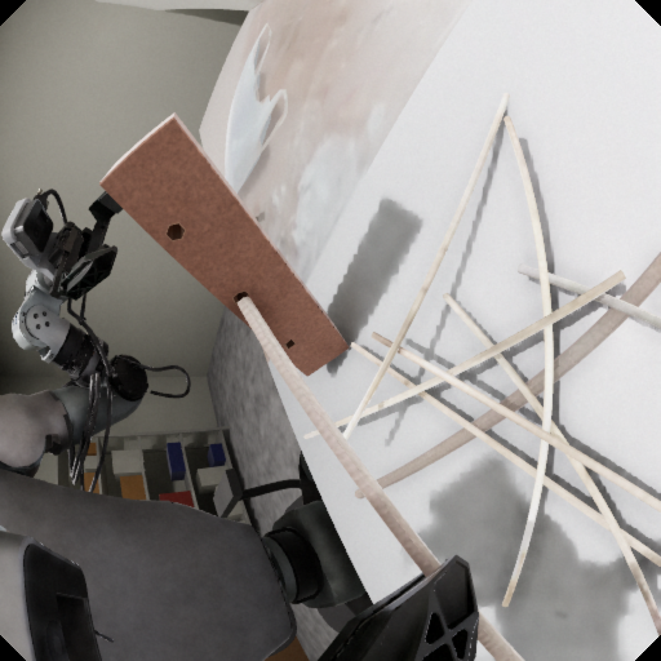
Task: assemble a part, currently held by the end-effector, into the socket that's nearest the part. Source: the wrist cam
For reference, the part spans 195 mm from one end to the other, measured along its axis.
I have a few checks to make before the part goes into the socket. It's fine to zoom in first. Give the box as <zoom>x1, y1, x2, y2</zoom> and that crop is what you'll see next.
<zoom>190, 240, 320, 370</zoom>
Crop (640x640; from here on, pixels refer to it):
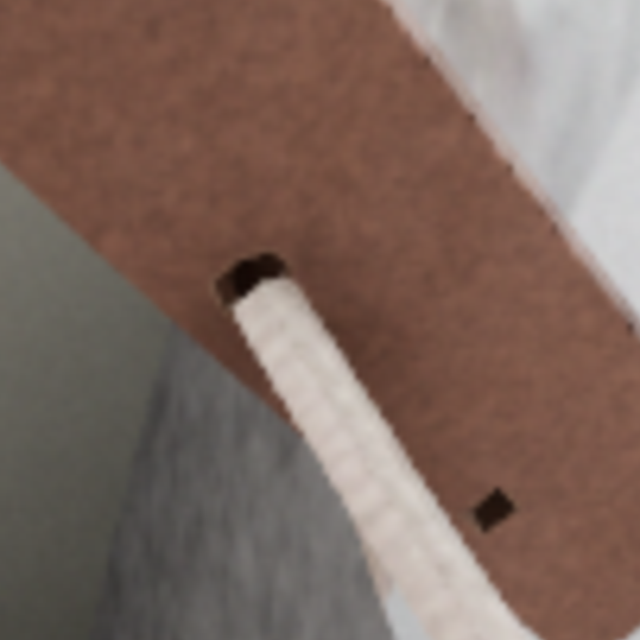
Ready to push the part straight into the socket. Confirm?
No. Swing the part's back end 7.1° to the left and 4.7° nearer to the camera, pivoting on its leading end. Then slide it straight in.
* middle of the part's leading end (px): (270, 308)
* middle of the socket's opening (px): (257, 287)
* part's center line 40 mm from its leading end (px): (468, 625)
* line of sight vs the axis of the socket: 38.4°
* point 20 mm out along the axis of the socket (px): (310, 425)
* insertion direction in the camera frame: [-0.43, -0.65, 0.63]
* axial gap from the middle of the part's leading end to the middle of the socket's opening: 3.9 mm
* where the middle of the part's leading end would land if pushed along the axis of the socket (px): (260, 283)
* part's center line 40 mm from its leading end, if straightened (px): (400, 630)
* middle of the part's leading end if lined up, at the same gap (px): (266, 312)
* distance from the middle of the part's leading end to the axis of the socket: 0.5 mm
